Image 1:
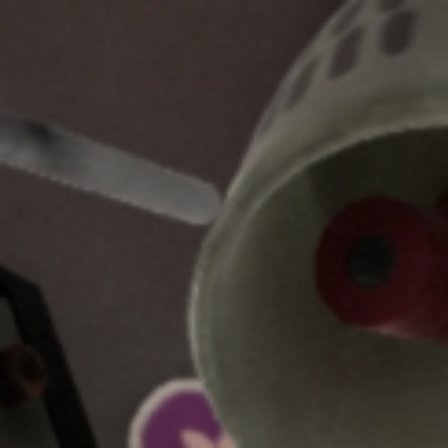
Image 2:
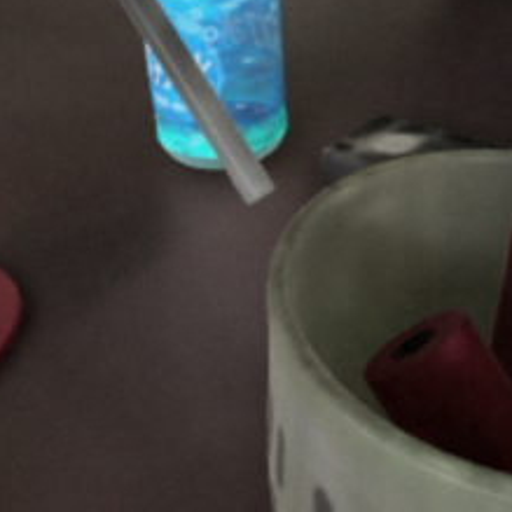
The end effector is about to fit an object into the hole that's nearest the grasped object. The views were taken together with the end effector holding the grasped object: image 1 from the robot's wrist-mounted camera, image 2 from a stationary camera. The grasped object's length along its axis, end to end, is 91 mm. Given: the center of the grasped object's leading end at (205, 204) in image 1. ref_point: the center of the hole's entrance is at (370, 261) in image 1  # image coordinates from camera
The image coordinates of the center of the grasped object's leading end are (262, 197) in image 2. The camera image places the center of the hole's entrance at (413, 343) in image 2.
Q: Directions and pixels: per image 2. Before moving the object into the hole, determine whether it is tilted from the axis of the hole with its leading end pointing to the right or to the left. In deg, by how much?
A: 1° left

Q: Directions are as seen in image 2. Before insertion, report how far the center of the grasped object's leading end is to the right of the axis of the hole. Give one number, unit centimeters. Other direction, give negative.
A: -0.96

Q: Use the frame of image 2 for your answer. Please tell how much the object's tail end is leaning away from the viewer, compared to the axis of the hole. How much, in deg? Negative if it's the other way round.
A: 0

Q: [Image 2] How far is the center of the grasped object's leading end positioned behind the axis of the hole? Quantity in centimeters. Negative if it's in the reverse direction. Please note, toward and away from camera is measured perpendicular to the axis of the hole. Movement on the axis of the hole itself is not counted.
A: -0.04

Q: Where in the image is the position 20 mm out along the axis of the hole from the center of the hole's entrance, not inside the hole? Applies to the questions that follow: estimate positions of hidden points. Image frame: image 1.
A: (317, 243)

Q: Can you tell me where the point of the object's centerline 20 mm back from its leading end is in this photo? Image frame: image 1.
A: (126, 178)

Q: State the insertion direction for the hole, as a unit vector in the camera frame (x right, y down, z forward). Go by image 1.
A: [0.69, 0.28, 0.67]

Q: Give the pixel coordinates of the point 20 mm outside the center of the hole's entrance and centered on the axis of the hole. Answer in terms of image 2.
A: (358, 257)

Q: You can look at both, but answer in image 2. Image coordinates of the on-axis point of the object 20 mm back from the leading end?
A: (209, 112)

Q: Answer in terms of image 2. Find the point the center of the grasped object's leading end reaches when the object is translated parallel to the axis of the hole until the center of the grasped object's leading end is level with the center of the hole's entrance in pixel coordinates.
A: (373, 371)

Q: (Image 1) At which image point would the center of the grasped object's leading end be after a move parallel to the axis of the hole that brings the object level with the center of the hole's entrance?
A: (327, 245)
